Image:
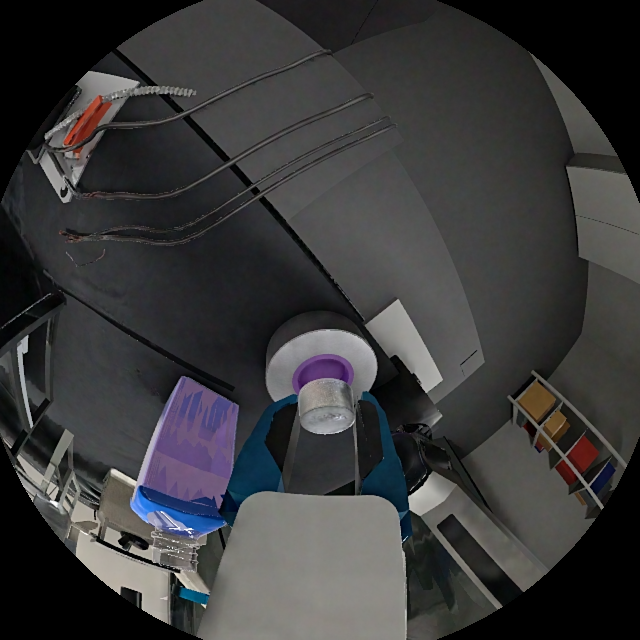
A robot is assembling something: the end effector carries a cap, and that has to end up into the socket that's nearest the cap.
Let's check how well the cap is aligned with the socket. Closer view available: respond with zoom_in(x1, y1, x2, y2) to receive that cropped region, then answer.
zoom_in(260, 290, 390, 420)
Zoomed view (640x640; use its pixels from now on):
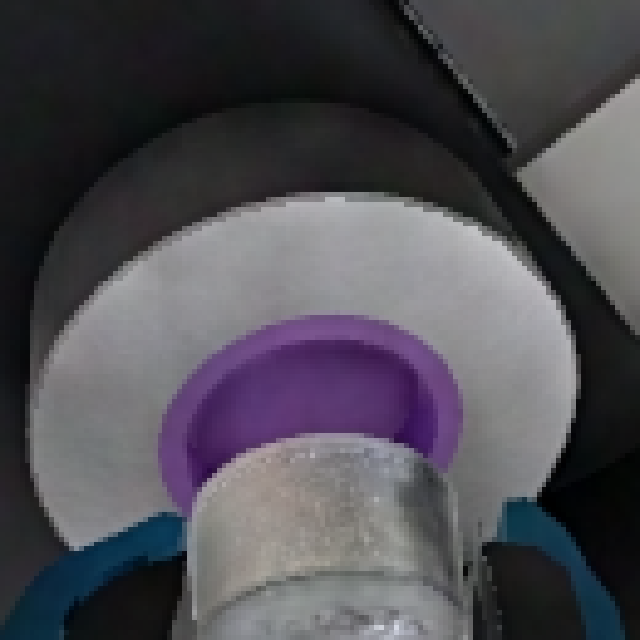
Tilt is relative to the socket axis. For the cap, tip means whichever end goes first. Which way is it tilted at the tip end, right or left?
right
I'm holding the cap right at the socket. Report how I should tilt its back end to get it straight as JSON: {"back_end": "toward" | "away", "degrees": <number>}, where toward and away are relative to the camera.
{"back_end": "toward", "degrees": 7}
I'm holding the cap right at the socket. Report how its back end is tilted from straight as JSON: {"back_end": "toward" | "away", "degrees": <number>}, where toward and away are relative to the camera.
{"back_end": "away", "degrees": 7}
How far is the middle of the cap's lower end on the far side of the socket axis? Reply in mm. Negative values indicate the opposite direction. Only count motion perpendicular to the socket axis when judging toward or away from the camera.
-9.7
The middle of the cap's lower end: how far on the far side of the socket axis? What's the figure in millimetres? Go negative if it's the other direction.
-9.7
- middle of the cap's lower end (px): [324, 519]
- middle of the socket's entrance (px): [313, 443]
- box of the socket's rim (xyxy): [184, 338, 437, 535]
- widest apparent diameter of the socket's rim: 256 px
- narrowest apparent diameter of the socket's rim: 192 px
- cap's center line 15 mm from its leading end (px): [330, 599]
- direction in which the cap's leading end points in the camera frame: [-0.04, -0.56, 0.83]
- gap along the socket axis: 28.9 mm
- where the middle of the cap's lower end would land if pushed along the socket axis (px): [292, 406]
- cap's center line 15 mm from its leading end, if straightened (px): [344, 589]
